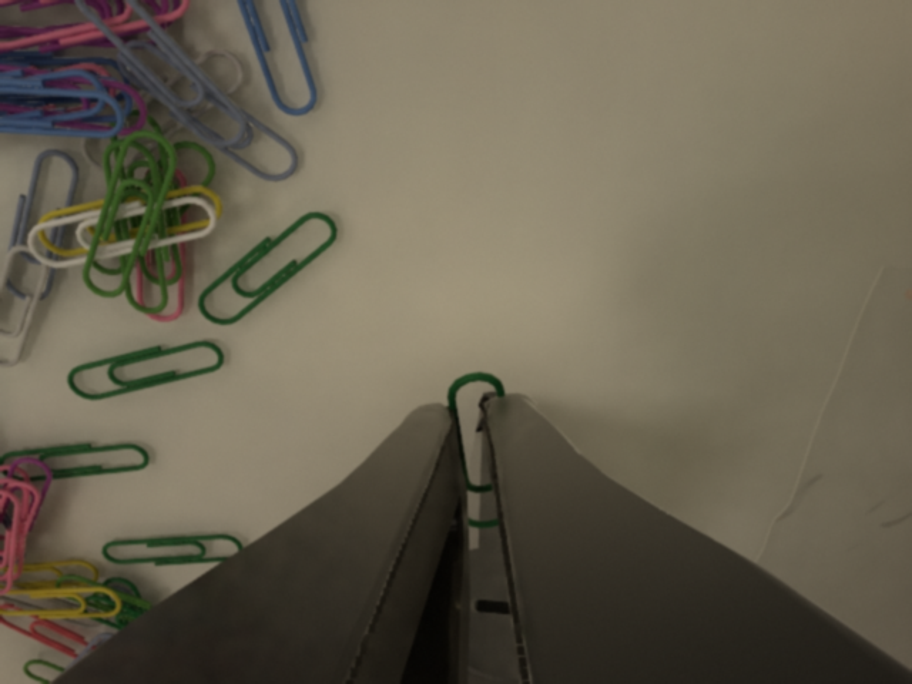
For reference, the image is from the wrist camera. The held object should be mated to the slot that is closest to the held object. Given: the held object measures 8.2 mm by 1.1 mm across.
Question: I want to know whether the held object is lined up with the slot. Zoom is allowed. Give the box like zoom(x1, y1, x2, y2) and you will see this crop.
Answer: zoom(260, 294, 650, 684)
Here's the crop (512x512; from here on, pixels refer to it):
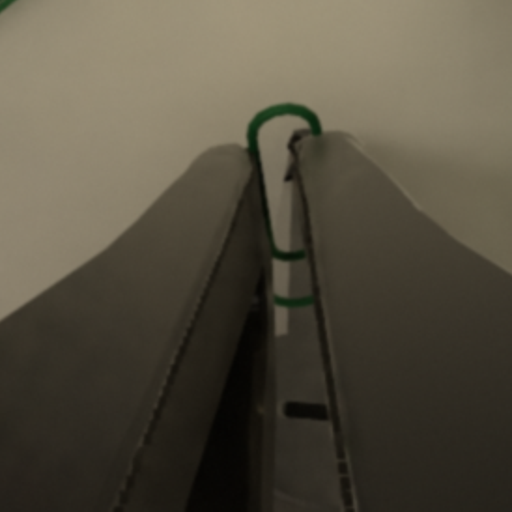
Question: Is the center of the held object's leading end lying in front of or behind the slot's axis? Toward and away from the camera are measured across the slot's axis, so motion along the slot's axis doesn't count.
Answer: behind
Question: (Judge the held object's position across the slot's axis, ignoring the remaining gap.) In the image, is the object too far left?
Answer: Yes
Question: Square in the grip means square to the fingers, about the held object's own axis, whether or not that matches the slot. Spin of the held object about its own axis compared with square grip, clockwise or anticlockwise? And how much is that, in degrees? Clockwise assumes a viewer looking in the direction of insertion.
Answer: anticlockwise, 6°
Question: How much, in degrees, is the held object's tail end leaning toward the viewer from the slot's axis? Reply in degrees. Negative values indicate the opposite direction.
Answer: +12
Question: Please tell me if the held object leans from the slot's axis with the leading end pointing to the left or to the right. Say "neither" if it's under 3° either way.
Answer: right
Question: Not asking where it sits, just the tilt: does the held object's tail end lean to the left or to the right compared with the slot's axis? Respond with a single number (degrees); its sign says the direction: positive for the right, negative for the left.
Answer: -11
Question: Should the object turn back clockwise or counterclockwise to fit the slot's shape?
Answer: clockwise
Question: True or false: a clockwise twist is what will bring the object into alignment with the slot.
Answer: True
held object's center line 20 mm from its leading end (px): (285, 187)
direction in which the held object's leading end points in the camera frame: [0.11, 0.71, 0.69]
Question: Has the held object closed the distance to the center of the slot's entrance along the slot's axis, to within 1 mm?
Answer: no
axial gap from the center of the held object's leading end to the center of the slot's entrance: 12.7 mm
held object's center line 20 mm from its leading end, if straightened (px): (332, 165)
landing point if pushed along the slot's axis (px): (285, 381)
